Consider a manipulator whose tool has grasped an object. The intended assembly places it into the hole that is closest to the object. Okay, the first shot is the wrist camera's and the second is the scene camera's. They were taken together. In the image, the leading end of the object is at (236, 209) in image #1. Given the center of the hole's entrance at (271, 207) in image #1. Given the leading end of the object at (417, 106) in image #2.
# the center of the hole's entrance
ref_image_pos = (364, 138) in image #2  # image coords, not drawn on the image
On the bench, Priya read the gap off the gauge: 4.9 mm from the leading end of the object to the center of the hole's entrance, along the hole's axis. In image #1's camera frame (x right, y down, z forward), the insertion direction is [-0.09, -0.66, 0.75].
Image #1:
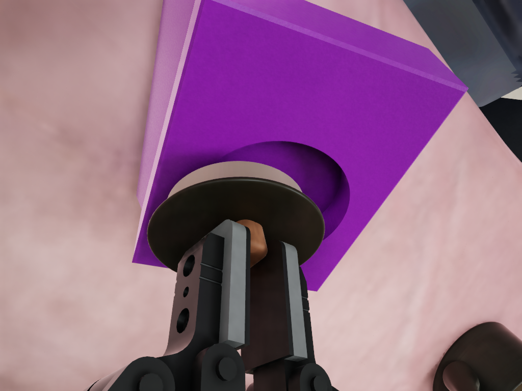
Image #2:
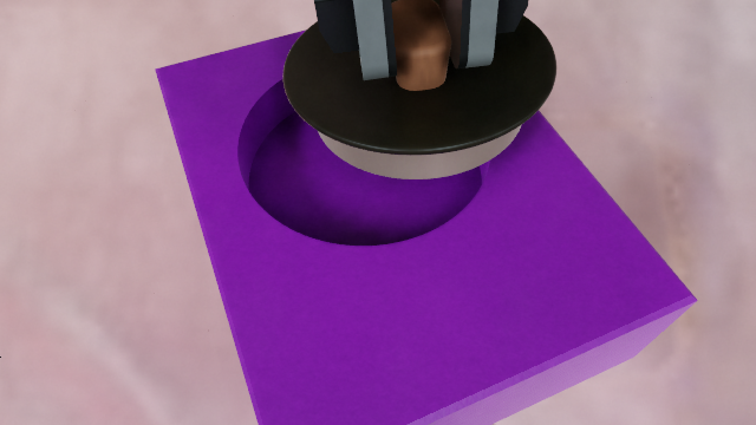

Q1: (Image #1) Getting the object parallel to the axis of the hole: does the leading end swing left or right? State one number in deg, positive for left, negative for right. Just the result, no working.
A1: +1

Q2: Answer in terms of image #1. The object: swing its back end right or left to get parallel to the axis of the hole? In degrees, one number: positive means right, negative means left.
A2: +1

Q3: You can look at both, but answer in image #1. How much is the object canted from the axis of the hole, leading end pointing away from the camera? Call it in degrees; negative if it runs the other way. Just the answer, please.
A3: -7

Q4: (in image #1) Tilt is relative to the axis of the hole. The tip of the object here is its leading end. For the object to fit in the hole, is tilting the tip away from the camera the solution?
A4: Yes

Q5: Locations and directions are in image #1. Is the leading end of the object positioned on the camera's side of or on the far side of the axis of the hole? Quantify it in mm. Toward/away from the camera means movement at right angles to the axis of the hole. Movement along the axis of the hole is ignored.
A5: 5.6 mm to the camera's side

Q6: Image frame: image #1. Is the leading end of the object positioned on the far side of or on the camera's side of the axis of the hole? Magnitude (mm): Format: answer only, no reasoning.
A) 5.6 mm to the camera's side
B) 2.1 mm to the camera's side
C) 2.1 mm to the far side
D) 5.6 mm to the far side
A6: A
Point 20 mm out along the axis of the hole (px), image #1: (277, 246)
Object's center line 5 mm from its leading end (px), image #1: (236, 220)
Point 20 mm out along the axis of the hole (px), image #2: (362, 74)
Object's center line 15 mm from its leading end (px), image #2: (416, 52)
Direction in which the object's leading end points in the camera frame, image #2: [0.07, 0.65, 0.76]
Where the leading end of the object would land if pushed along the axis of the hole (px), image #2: (416, 120)
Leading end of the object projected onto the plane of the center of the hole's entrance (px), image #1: (235, 200)

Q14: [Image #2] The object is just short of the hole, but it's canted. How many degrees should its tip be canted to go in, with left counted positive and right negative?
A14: +4°

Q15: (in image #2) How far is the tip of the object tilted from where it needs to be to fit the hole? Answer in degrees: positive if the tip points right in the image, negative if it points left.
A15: +4°
